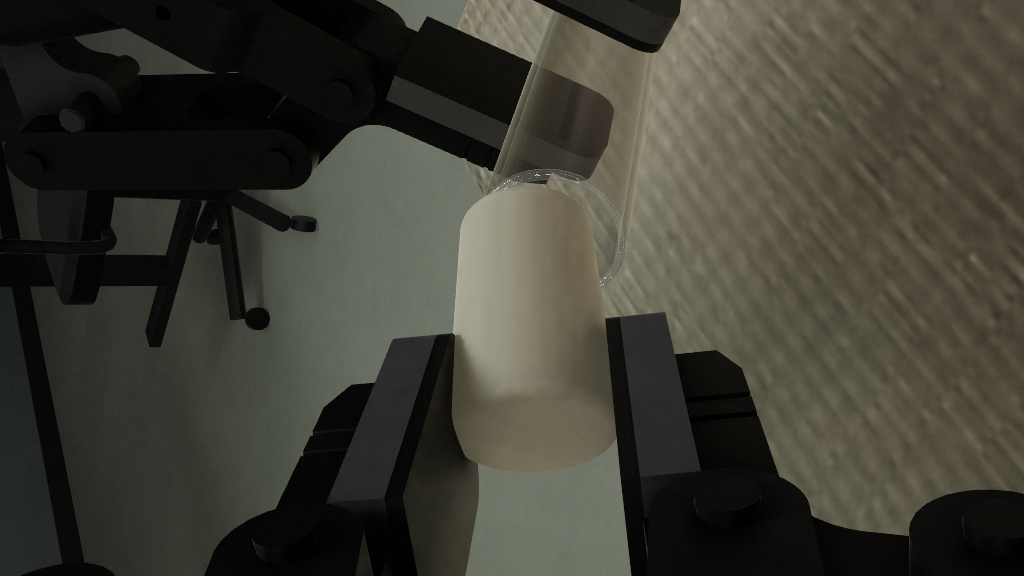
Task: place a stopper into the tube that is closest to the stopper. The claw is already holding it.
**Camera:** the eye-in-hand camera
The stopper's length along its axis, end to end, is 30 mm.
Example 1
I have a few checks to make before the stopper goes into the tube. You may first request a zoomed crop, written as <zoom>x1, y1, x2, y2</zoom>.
<zoom>270, 0, 810, 540</zoom>
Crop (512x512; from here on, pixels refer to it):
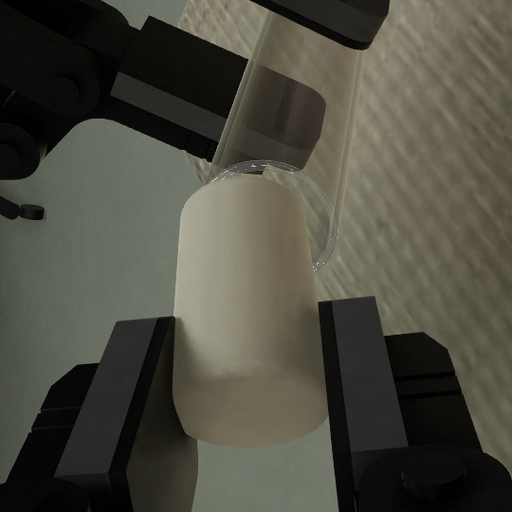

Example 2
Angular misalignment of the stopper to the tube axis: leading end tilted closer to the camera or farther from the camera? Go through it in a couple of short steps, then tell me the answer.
Leading end at [242, 212]
30 mm back along its center line: [250, 414]
If it were straight, that would be at [199, 357]
The difference has a component of 53.9 px farther from the camera
At about 6.58 px/mm, that's 53.9 / 6.58 = 8.2 mm
Its rear end leans asin(8.2 / 30) = 16° that way, so its leading end points closer to the camera
Answer: closer

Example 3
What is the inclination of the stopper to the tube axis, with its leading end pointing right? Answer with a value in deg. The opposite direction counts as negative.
-14

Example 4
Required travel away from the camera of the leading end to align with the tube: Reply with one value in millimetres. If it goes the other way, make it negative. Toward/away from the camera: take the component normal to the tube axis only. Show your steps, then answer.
Leading end at [242, 212], tube at [265, 228]
Gap along the axis ≈ 4.0 mm
Pushed straight in, it lands at [246, 197]
Its miss has a component of 24.8 px closer to the camera
Scale that way ≈ 6.16 px/mm
Offset = 24.8 / 6.16 = 4.0 mm
Answer: +4.0

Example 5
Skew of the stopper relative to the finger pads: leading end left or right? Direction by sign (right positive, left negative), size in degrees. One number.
0

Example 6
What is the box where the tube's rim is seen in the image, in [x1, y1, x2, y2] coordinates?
[203, 172, 329, 280]

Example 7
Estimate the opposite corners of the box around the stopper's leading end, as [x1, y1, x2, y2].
[180, 171, 303, 250]

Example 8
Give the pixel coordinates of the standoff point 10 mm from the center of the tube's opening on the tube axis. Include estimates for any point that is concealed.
[254, 269]

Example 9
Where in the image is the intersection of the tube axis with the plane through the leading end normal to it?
[261, 244]
